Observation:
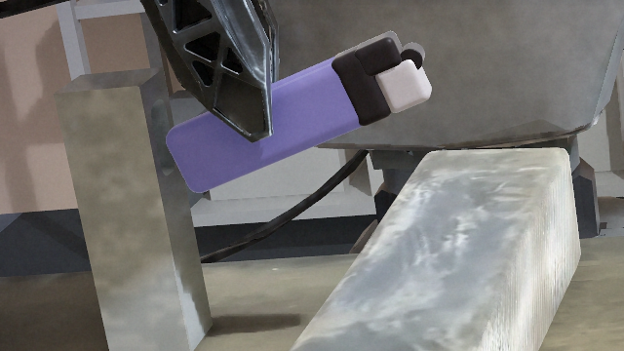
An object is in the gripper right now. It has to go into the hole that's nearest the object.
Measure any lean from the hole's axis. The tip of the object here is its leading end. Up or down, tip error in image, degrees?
Down 18°
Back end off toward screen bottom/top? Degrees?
Toward screen top, 18°
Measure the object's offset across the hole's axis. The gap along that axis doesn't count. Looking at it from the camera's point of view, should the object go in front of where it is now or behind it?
behind
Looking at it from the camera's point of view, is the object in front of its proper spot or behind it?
front
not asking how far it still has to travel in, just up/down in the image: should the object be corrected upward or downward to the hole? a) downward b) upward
b
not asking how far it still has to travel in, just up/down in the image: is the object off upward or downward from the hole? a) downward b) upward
a
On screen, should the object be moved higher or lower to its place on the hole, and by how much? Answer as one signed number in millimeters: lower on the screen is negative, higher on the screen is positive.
+8.5 mm
